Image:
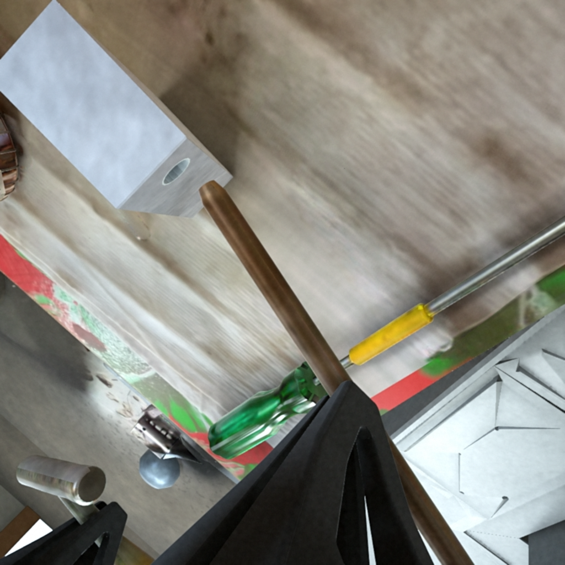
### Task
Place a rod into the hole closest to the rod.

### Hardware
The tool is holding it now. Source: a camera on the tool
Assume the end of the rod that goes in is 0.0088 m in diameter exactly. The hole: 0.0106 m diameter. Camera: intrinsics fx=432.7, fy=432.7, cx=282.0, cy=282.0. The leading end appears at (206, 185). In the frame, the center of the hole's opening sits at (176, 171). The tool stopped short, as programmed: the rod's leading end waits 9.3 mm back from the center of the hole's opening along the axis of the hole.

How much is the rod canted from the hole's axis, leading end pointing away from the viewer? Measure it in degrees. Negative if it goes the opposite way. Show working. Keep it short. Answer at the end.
If it were straight, the rod would be seen about 78° from end-on
It's seen about 74° from end-on
Its back end leans 78 - 74 = 4° toward the viewer, so its leading end points away from the viewer
Answer: 4
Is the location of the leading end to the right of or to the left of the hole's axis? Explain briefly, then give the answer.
Leading end at (206, 185), hole at (176, 171)
Gap along the axis ≈ 9.3 mm
Pushed straight in, it lands at (186, 164)
Its miss has a component of 12.2 px to the right
Scale that way ≈ 3.15 px/mm
Offset = 12.2 / 3.15 = 3.9 mm
Answer: Right
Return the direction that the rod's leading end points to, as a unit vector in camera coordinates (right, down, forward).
[-0.55, -0.83, 0.00]
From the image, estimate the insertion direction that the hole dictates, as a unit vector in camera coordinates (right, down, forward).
[-0.69, -0.72, -0.06]
